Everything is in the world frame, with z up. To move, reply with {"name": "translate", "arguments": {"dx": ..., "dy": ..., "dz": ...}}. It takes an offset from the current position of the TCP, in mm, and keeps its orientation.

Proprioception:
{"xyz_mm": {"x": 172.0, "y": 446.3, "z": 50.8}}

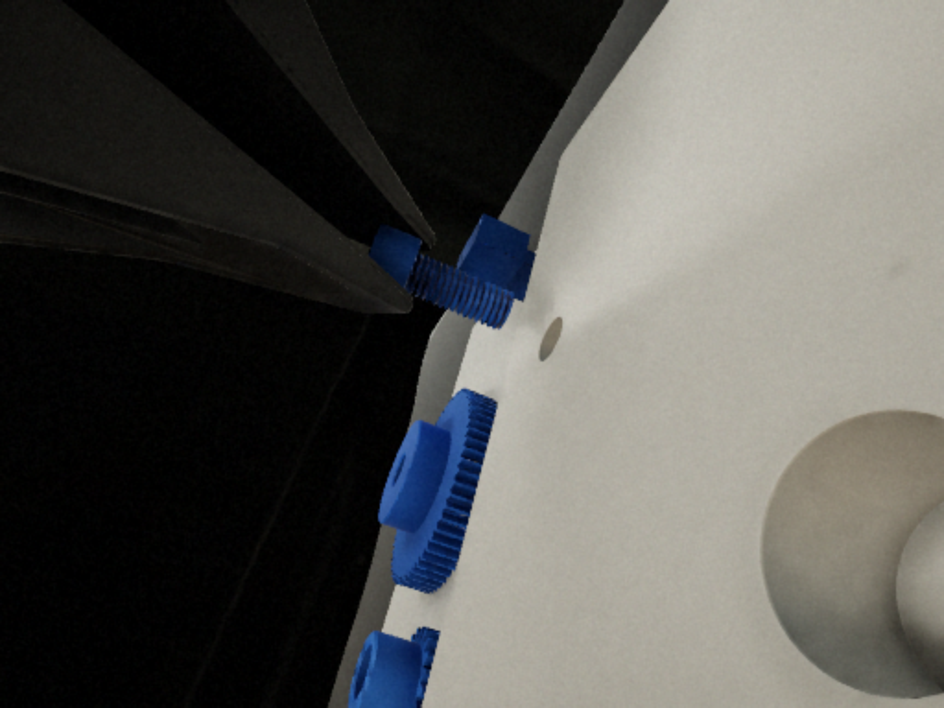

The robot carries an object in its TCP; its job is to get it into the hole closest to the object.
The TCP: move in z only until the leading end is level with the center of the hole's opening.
{"name": "translate", "arguments": {"dx": 0.0, "dy": 0.0, "dz": -9.0}}
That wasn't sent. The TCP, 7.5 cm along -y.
{"name": "translate", "arguments": {"dx": 0.0, "dy": -75.0, "dz": 0.0}}
